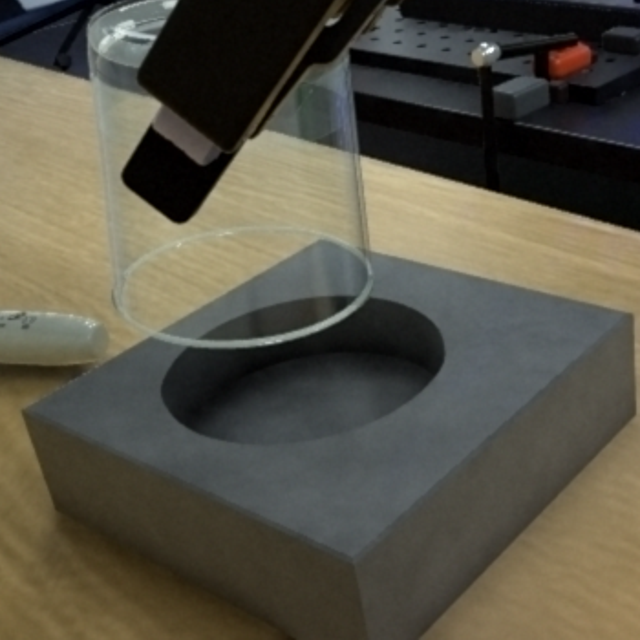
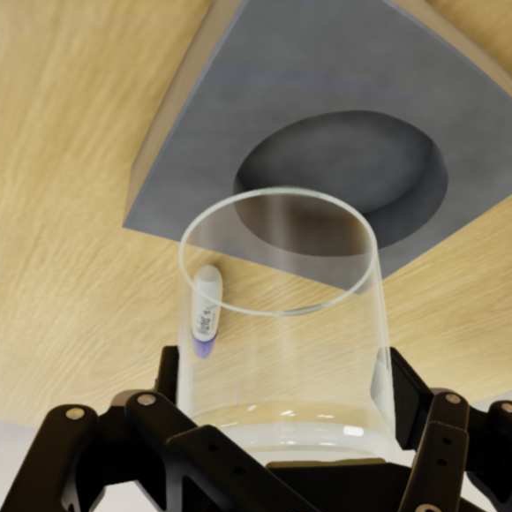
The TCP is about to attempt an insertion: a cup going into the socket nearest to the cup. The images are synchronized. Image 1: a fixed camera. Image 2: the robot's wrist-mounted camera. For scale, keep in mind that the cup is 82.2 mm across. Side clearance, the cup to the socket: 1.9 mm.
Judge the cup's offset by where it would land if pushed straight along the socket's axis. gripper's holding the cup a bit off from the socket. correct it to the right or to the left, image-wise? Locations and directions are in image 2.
to the right

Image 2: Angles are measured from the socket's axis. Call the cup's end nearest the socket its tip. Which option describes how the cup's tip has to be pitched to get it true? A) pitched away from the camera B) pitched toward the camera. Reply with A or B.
B

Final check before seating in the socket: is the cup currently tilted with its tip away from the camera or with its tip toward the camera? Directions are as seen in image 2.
It is tilted with its tip 6° away from the camera.

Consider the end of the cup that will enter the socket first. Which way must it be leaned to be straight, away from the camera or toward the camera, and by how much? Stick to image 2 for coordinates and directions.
Toward the camera, 6°

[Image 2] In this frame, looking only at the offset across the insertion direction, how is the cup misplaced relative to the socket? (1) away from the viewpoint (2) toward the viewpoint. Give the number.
1

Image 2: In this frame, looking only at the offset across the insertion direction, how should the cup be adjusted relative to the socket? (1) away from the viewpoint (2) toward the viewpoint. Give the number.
2
